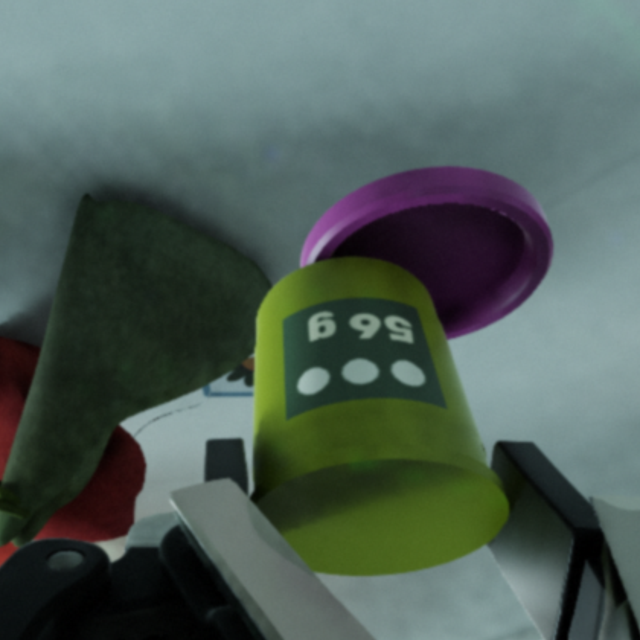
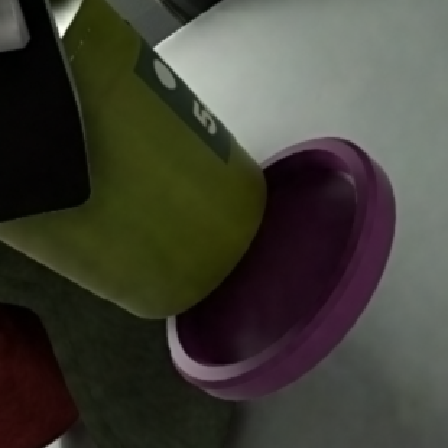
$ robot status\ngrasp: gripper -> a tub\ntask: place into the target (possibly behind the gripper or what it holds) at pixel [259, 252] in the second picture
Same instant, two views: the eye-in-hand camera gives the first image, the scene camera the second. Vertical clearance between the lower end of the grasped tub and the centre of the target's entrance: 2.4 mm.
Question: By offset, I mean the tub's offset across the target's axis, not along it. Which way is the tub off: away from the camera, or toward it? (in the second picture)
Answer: away
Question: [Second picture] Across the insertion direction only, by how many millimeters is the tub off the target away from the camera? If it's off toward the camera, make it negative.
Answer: +17.9 mm
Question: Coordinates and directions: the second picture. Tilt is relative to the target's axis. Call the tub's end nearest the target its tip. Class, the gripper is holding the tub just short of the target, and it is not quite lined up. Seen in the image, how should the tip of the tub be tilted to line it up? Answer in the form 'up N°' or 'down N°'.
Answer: up 3°
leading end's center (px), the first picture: [343, 315]
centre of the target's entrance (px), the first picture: [425, 277]
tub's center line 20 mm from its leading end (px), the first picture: [351, 392]
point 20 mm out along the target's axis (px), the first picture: [439, 359]
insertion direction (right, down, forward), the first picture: [0.00, -0.86, 0.52]
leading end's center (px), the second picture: [197, 238]
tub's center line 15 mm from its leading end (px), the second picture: [141, 193]
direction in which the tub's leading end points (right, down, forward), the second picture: [0.68, 0.59, 0.43]
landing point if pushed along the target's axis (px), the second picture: [206, 245]
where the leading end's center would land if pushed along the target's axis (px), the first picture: [342, 306]
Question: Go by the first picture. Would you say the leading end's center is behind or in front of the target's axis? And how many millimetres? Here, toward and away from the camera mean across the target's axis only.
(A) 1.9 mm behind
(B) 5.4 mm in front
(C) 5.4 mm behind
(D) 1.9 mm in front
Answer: C
